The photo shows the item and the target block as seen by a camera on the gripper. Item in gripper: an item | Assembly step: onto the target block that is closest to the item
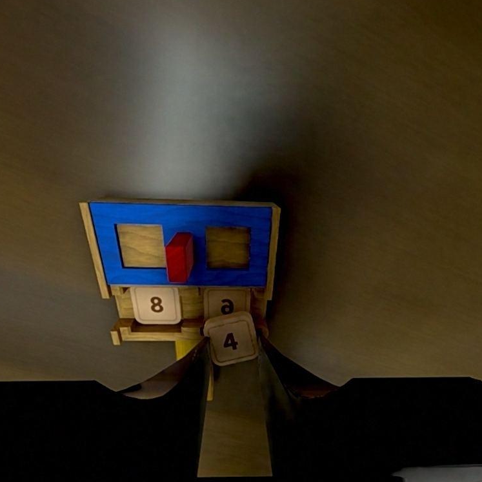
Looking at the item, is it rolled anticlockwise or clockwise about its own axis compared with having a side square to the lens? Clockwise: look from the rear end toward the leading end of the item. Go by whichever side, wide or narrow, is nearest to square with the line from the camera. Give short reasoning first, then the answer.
Across its leading end, its midline runs from [209, 341] to [255, 330]
Square to the camera, that would run from [208, 335] to [255, 336]
So it's rolled about 16° anticlockwise
Answer: Anticlockwise
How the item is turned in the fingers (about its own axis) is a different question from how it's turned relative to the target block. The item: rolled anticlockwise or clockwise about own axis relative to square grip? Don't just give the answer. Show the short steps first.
Across its leading end, its midline runs from [209, 341] to [255, 330]
Square in the fingers, that would run from [208, 336] to [255, 335]
So it's rolled about 13° anticlockwise
Answer: Anticlockwise
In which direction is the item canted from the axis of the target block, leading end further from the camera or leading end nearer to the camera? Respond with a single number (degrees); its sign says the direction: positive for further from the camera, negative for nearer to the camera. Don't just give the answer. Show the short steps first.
Leading end at [232, 335]
10 mm back along its center line: [231, 343]
If it were straight, that would be at [232, 346]
The difference has a component of 2.4 px nearer to the camera
At about 1.45 px/mm, that's 2.4 / 1.45 = 1.7 mm
Its rear end leans asin(1.7 / 10) = 10° that way, so its leading end points further from the camera
Answer: +10
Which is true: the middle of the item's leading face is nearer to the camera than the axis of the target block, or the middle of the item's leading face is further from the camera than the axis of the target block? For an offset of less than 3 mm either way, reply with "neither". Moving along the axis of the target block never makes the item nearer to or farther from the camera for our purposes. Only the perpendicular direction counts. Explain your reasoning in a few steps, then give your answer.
Leading end at [232, 335], target block at [226, 306]
Gap along the axis ≈ 10.1 mm
Pushed straight on, it lands at [231, 326]
Its miss has a component of 19.6 px further from the camera
Scale that way ≈ 1.4 px/mm
Offset = 19.6 / 1.4 = 14.0 mm
Answer: Further
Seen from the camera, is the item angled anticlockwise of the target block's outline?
Yes
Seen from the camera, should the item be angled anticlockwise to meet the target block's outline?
No
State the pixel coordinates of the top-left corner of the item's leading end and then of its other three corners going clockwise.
[202, 319], [249, 308], [260, 350], [215, 361]
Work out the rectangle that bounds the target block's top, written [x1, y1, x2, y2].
[202, 285, 251, 326]
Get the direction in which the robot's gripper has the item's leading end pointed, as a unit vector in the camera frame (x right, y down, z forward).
[-0.02, -0.31, 0.95]
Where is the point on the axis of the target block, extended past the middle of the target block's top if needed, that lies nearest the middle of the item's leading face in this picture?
[226, 315]
